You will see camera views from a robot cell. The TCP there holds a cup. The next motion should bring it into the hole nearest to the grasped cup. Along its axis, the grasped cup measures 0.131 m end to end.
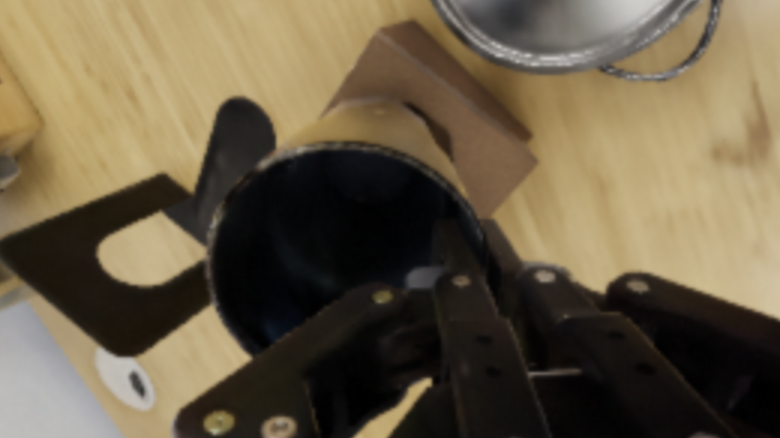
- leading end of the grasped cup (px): (373, 152)
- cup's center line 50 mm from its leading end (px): (366, 186)
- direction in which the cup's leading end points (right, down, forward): [0.10, -0.48, 0.87]
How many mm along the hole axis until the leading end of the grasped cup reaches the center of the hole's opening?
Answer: Hard to tell from this far: probably 0 to 21 mm. A closer look would settle it.
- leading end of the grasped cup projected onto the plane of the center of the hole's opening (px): (374, 149)
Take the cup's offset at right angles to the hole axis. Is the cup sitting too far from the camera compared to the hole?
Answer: No
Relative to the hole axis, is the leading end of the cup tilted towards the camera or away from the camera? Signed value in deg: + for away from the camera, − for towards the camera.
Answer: 0
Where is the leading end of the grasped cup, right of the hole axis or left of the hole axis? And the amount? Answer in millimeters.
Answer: left, 10 mm
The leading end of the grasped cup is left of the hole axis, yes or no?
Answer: yes
